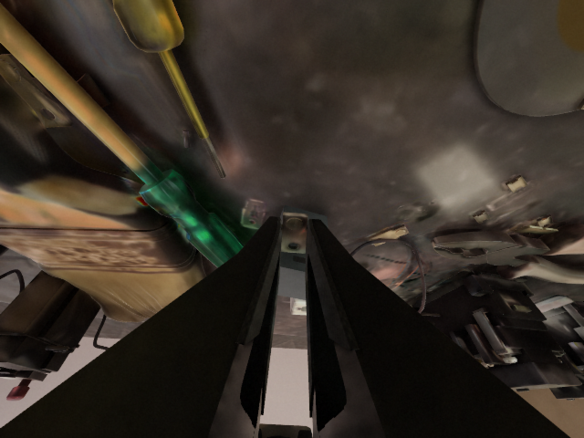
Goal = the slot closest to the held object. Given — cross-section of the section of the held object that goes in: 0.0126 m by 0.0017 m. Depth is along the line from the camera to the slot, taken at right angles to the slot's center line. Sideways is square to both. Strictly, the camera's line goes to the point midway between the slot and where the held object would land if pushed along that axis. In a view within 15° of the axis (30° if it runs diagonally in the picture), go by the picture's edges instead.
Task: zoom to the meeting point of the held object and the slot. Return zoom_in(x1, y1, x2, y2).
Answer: zoom_in(240, 170, 360, 290)
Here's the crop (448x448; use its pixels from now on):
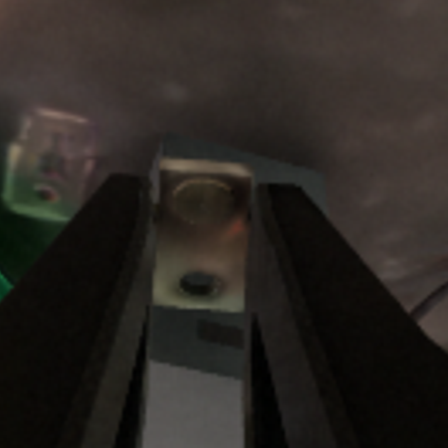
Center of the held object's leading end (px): [196, 303]
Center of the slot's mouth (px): [251, 340]
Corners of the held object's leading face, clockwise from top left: [150, 294], [244, 301], [244, 313], [148, 305]
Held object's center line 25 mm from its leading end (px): [206, 170]
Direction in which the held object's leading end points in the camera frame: [-0.04, 0.69, 0.72]
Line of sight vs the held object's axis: 35°

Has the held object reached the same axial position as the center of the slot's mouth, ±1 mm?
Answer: No
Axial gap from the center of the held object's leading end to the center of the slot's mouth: 5.9 mm
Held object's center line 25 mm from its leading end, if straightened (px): [266, 176]
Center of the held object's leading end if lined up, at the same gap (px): [266, 318]
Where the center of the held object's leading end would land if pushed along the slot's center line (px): [183, 327]

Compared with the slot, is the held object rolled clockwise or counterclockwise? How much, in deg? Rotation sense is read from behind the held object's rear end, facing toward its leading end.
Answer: 0°

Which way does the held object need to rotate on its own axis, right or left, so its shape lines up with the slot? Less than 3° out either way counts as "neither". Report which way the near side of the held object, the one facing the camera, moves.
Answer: neither

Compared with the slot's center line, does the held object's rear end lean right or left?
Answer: Left

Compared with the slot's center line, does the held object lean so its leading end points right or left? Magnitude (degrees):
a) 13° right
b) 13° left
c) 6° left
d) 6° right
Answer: a

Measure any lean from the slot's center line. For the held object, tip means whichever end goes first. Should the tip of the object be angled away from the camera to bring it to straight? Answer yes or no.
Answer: no

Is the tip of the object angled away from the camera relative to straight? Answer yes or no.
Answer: yes
